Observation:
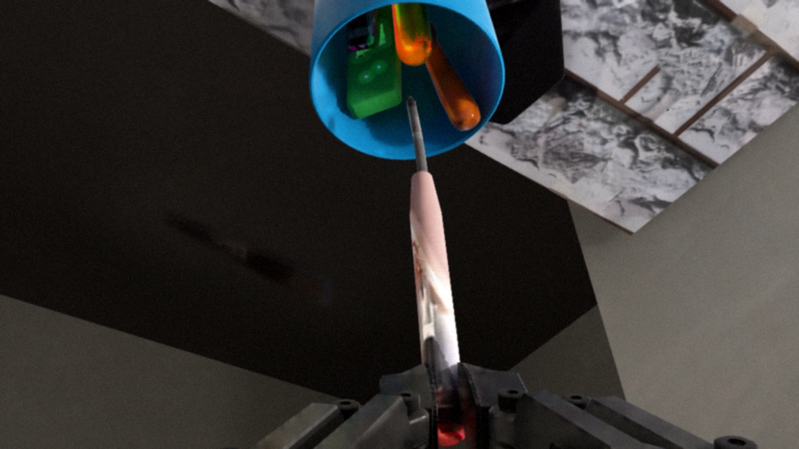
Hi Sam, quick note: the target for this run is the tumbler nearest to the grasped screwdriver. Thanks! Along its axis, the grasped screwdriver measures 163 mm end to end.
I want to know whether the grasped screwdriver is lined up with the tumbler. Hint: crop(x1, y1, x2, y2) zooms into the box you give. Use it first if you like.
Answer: crop(220, 0, 610, 390)
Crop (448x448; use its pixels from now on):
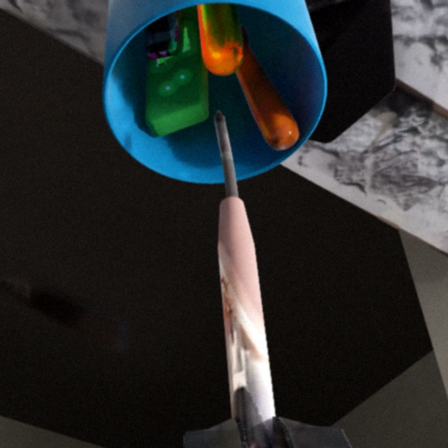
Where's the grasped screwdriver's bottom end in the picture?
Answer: (218, 111)
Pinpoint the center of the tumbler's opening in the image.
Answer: (215, 100)
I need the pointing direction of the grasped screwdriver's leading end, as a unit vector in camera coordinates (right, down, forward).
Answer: [-0.05, -0.71, 0.71]
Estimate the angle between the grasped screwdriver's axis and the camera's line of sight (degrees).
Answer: 35.7°
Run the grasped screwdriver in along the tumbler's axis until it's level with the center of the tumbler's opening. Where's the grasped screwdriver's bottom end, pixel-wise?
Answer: (217, 108)
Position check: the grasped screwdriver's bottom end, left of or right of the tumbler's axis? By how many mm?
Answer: Right, 0.7 mm
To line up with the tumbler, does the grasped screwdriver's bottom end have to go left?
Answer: Yes
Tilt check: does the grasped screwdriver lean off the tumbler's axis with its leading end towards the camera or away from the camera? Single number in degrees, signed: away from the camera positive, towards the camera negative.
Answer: 1.1
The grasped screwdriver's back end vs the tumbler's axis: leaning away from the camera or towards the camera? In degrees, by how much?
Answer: Towards, 1.1°
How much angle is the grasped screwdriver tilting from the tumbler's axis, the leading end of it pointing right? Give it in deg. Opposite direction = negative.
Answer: 0.2
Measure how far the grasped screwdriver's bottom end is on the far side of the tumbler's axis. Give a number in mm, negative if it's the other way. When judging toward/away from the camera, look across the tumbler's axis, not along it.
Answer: 4.0
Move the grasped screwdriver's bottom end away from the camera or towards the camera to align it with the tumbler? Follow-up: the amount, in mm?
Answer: Towards, 4.0 mm
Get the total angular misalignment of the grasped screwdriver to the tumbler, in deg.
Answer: 1.1°
